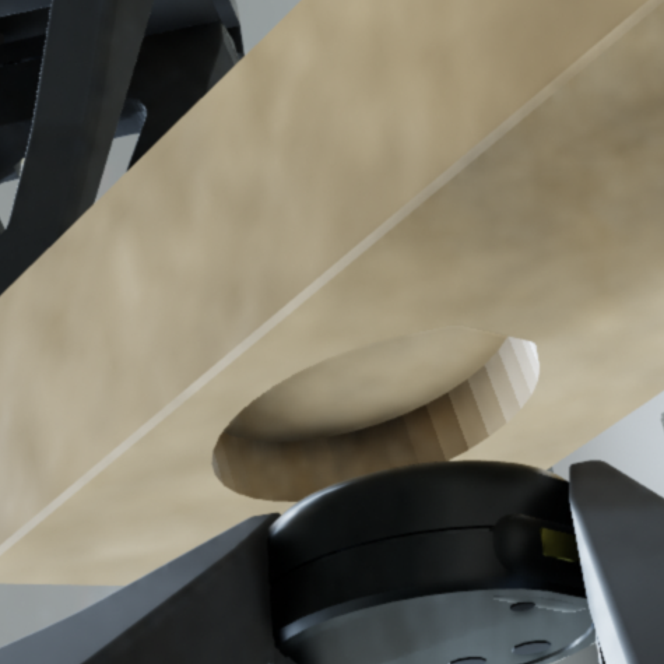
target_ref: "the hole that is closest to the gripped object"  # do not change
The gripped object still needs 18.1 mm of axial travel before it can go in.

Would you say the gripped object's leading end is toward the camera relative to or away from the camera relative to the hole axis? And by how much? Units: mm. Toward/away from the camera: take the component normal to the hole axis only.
Toward, 20.7 mm
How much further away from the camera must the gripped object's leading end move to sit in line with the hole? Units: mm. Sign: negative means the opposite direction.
+20.7
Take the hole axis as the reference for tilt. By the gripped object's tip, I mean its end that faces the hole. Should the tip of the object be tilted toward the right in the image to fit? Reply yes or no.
no
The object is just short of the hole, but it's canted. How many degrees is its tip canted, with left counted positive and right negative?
-11°
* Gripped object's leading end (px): [424, 503]
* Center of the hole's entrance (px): [382, 419]
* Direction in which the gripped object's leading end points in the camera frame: [-0.15, -0.90, 0.41]
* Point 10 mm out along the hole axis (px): [411, 505]
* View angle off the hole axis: 66°
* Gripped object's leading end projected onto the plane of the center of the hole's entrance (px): [363, 326]
